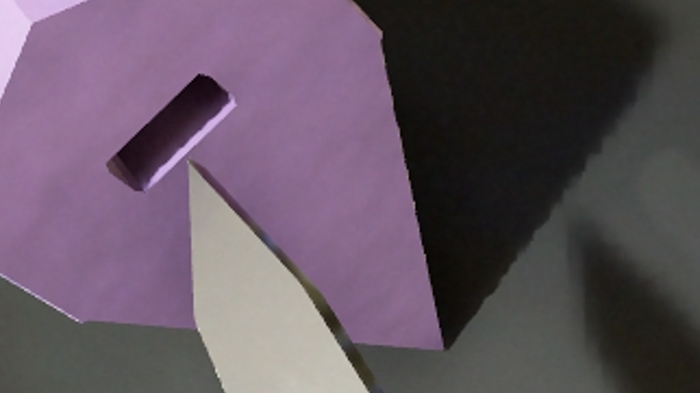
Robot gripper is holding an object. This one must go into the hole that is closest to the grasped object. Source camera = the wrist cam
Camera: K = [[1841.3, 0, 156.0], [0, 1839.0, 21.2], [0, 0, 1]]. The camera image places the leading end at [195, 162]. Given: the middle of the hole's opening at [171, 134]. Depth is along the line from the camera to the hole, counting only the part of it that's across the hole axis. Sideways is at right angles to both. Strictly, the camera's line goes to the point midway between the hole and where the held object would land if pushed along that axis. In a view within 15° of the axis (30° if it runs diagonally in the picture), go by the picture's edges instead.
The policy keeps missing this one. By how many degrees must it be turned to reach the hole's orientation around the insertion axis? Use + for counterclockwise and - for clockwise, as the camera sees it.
-3°
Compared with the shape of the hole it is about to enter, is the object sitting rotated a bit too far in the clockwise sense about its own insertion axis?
No
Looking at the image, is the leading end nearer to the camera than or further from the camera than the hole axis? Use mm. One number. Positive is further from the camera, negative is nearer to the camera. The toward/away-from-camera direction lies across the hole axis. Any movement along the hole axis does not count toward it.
-2.5
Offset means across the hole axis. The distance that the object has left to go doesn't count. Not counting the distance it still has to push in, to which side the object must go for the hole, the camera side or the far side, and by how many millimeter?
To the far side, 2.5 mm.
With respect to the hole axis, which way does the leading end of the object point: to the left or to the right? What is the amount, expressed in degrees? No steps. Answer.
13° right
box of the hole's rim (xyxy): [101, 70, 239, 196]
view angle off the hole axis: 51°
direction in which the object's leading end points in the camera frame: [-0.31, -0.71, 0.63]
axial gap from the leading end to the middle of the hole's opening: 5.9 mm
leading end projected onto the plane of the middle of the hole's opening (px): [160, 118]
